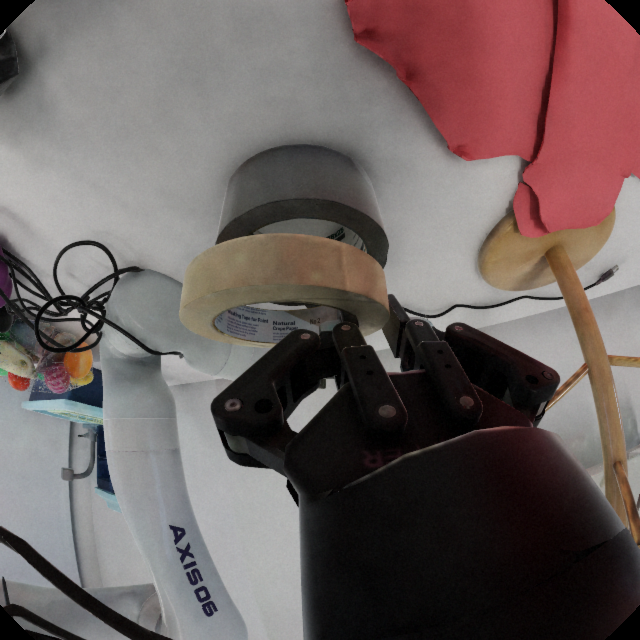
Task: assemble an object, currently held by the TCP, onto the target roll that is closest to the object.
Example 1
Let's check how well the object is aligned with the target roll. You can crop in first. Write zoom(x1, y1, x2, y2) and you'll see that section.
zoom(120, 60, 500, 440)
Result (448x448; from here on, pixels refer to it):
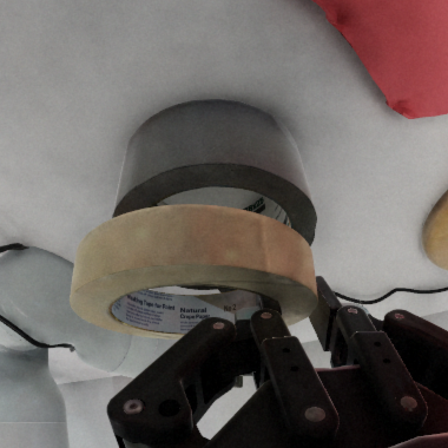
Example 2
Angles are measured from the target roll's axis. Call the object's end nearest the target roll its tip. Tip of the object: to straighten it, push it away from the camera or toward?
Away
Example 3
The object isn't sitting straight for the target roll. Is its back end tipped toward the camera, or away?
Away
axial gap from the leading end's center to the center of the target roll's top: 10 mm
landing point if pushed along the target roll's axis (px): (194, 251)
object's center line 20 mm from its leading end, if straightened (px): (194, 304)
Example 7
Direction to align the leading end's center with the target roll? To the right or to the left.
right
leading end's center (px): (194, 268)
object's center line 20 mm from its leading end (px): (194, 306)
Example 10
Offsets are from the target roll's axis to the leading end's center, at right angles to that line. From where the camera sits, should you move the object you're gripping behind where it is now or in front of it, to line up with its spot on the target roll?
In front
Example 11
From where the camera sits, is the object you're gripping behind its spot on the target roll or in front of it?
Behind
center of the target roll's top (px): (214, 241)
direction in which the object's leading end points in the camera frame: [-0.04, -0.96, 0.29]
